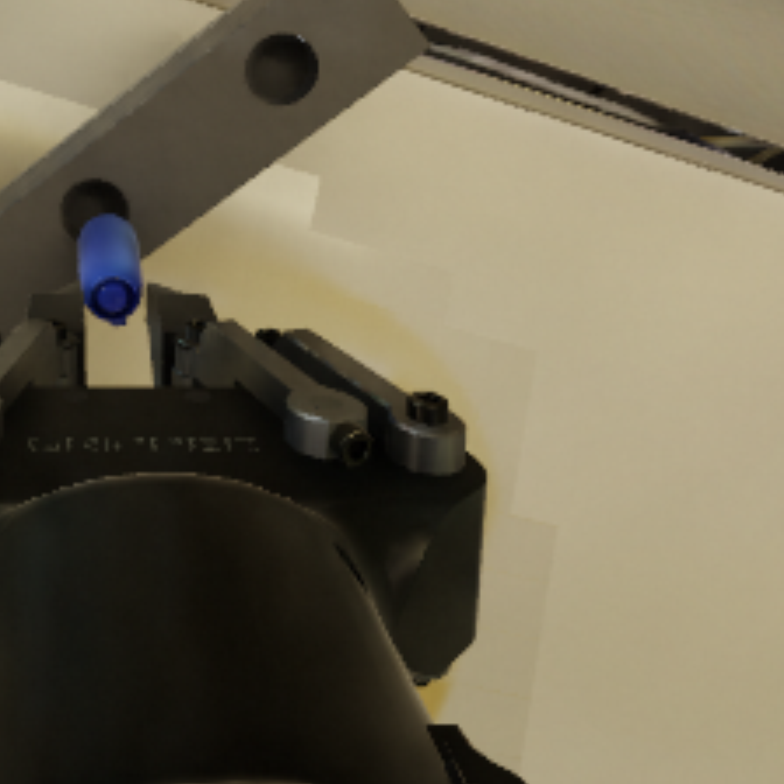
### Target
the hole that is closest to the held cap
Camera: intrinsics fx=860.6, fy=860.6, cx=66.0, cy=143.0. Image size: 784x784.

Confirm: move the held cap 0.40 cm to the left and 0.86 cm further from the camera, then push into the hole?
No. That move goes the wrong way. Move the held cap 0.40 cm to the left and 0.86 cm nearer to the camera. Then slide it straight in.
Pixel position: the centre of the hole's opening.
(94, 212)
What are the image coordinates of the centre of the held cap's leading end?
(107, 241)
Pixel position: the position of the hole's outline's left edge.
(59, 213)
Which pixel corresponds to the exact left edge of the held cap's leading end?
(78, 242)
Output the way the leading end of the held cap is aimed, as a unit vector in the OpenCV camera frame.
[0.01, -0.24, 0.97]
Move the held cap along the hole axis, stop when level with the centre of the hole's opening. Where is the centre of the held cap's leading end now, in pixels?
(107, 238)
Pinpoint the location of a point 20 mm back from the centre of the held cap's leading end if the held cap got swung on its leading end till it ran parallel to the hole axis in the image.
(108, 266)
